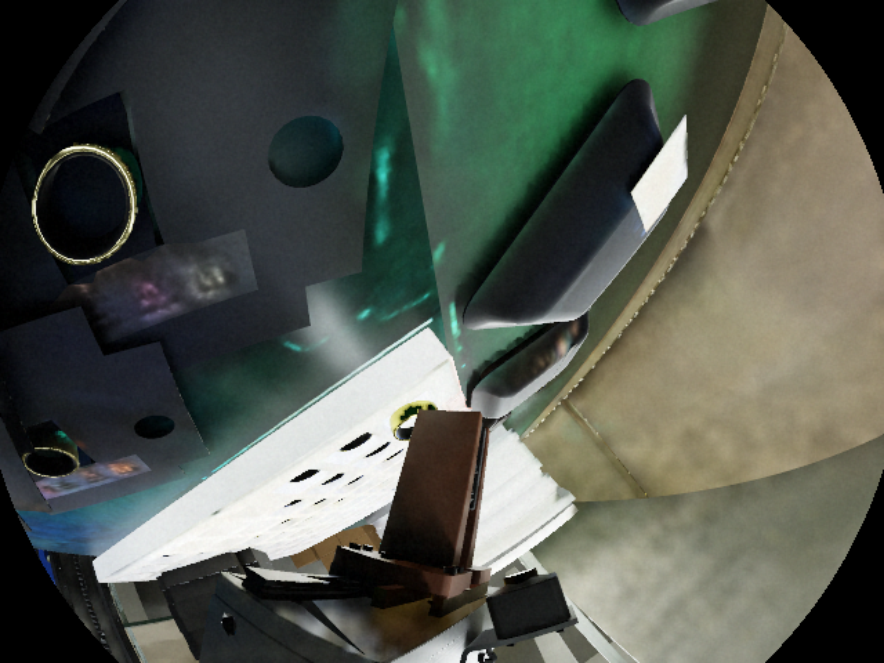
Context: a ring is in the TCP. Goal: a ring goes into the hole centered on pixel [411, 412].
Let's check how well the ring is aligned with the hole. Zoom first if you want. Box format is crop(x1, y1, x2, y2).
crop(340, 320, 480, 460)
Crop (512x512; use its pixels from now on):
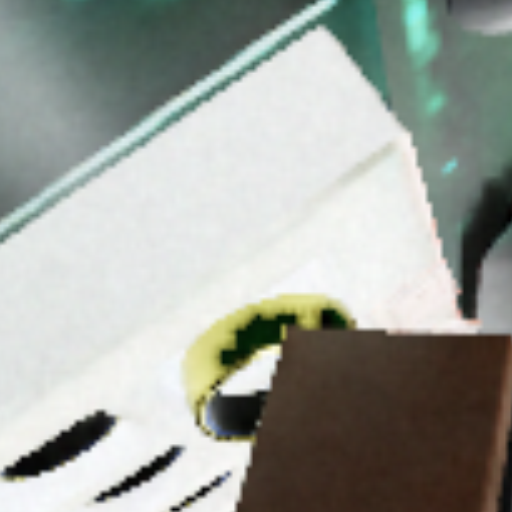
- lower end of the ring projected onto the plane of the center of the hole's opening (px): x=241, y=310
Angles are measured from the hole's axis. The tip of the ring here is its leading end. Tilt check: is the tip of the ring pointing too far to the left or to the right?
right
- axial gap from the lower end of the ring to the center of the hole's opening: 5.9 mm
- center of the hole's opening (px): x=260, y=336
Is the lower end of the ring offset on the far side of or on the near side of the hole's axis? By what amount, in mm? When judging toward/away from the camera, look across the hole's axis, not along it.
Unclear from this view: probably between 17.0 mm to the near side and 7.0 mm to the near side. A closer look or another angle would help.
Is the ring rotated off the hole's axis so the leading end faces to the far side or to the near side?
far side
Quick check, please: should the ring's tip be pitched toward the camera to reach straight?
Yes
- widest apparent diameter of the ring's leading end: 187 px
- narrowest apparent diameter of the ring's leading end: 94 px
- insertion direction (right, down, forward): [-0.56, -0.70, 0.44]
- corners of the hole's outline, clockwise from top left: x=149, y=373, x=324, y=252, x=356, y=303, x=206, y=406
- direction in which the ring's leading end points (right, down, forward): [-0.38, -0.65, 0.66]
